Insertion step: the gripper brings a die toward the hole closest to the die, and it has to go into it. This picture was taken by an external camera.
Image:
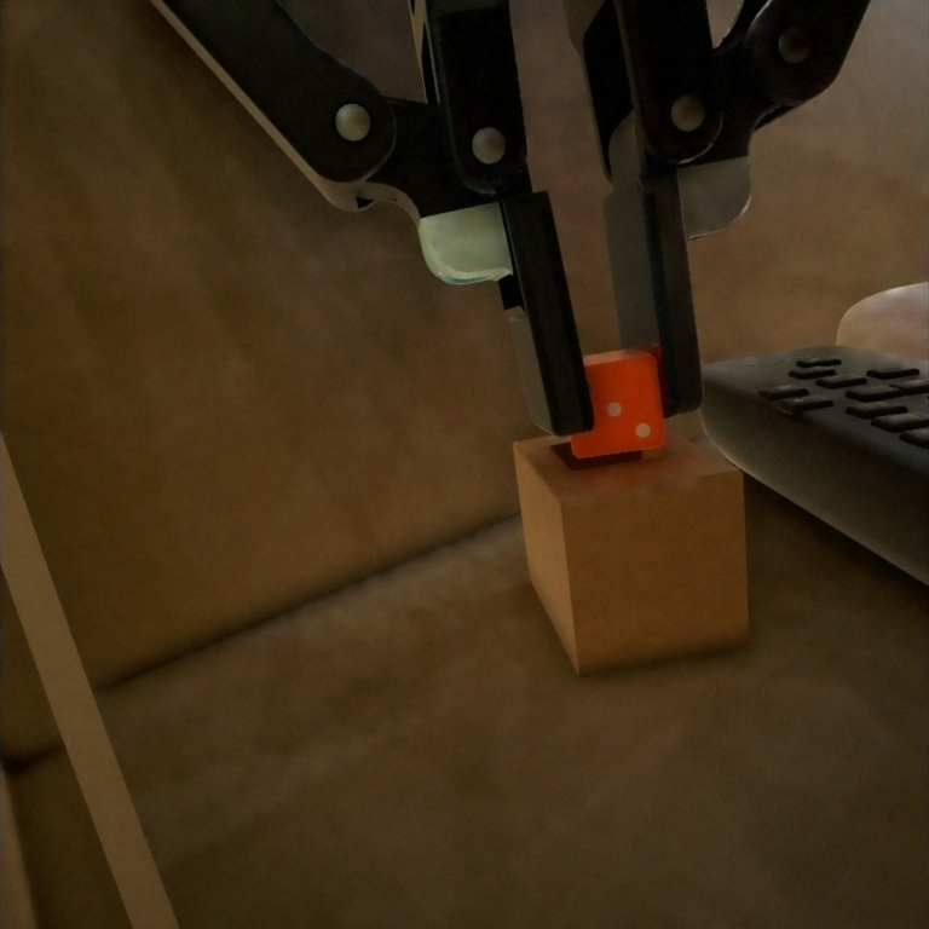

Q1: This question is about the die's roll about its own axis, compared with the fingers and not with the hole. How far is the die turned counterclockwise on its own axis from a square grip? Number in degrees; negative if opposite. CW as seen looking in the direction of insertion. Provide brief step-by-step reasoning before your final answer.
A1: Across its bottom, its midline runs from [573, 450] to [661, 437]
Square in the fingers, that would run from [574, 452] to [659, 435]
So it's rolled about 13° clockwise
Answer: -13
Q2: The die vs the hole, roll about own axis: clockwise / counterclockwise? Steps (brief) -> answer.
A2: Across its bottom, its midline runs from [573, 450] to [661, 437]
Matched to the hole, that would run from [574, 452] to [658, 435]
So it's rolled about 14° clockwise
Answer: Clockwise
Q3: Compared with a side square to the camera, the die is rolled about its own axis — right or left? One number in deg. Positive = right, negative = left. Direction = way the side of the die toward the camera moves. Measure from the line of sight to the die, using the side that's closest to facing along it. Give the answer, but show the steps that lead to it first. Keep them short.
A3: Across its bottom, its midline runs from [573, 450] to [661, 437]
Square to the camera, that would run from [573, 449] to [661, 437]
So it's rolled about 2° right
Answer: 2
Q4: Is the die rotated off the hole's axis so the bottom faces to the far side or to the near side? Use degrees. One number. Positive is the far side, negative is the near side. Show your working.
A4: If it were straight, the die would be seen about 74° from end-on
It's seen about 76° from end-on
Its back end leans 76 - 74 = 2° to the far side, so its bottom points to the near side
Answer: -2
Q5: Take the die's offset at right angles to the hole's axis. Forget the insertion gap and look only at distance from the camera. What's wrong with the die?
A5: Too close to the camera.
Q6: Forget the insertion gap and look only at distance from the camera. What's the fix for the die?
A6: Move it away from the camera.
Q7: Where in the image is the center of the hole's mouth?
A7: [607, 449]
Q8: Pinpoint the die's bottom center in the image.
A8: [616, 444]
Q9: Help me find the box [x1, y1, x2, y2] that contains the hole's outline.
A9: [547, 430, 675, 471]
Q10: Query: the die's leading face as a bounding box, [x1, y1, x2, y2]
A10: [572, 428, 667, 461]
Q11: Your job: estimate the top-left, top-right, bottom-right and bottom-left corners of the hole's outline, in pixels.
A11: [547, 445], [638, 430], [675, 453], [572, 471]
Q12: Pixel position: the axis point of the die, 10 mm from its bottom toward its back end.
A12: [609, 387]
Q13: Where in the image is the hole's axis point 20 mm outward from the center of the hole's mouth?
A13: [597, 336]
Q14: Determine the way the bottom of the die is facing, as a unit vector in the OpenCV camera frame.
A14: [0.18, 0.96, 0.23]
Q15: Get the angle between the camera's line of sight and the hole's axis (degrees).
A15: 74
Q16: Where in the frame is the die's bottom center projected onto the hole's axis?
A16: [607, 443]
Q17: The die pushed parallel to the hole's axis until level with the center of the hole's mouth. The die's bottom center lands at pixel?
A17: [617, 450]
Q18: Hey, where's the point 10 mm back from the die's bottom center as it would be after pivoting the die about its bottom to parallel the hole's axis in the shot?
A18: [612, 387]
